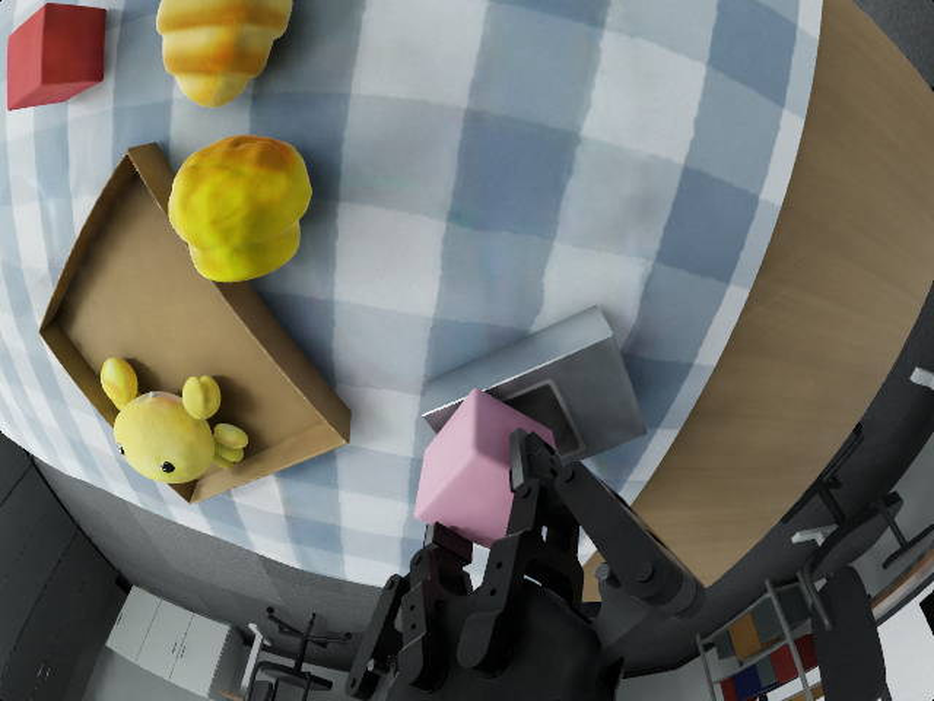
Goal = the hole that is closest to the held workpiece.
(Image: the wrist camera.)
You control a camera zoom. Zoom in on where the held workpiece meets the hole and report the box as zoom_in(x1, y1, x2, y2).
zoom_in(370, 250, 680, 560)
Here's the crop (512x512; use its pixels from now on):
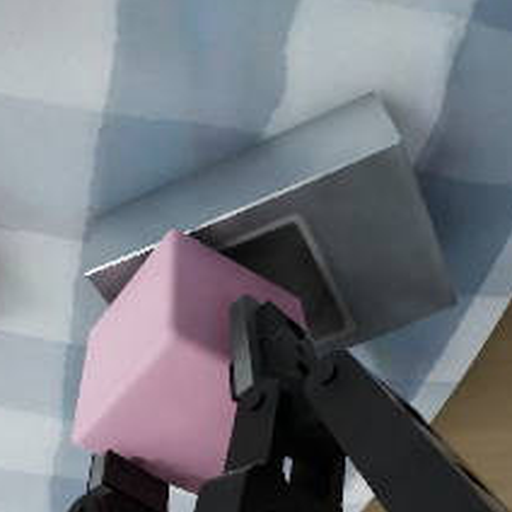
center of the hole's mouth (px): [250, 307]
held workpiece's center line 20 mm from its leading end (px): [195, 357]
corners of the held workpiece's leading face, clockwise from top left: [172, 223], [302, 297], [211, 391], [88, 331]
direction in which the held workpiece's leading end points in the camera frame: [0.03, -0.42, 0.90]
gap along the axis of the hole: 3.7 mm
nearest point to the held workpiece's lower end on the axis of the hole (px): [251, 315]
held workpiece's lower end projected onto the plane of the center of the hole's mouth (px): [193, 308]
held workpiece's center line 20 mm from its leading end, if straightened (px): [194, 362]
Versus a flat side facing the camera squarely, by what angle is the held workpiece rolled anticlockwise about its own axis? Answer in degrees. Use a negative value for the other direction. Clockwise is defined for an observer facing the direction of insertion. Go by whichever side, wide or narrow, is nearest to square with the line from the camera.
-36
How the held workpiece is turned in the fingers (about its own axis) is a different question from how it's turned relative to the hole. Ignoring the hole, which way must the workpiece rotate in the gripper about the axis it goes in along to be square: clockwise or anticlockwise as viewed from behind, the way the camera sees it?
clockwise
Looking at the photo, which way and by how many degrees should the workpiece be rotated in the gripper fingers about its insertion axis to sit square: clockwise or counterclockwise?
clockwise, 10°
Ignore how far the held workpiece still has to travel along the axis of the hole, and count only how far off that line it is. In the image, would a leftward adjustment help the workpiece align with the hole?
No
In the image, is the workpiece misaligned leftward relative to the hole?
Yes
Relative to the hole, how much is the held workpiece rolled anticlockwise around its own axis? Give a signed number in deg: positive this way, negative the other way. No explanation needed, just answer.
+28
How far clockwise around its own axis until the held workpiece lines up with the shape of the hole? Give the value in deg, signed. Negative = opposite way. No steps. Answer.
+28
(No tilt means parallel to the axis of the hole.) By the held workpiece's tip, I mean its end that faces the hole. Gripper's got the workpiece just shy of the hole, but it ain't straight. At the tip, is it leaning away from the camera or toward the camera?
Away
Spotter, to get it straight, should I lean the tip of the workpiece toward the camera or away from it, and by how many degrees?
Toward the camera, 6°
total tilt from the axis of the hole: 6°
